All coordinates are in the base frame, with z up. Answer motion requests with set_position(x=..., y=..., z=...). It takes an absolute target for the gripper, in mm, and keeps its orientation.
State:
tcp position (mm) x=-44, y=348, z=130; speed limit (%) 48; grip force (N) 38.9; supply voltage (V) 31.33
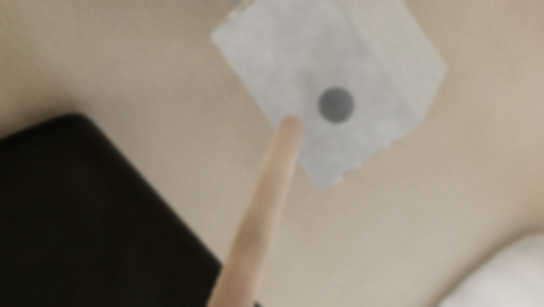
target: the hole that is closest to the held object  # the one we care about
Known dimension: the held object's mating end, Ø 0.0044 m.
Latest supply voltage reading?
31.33 V
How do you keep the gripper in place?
set_position(x=-44, y=348, z=130)
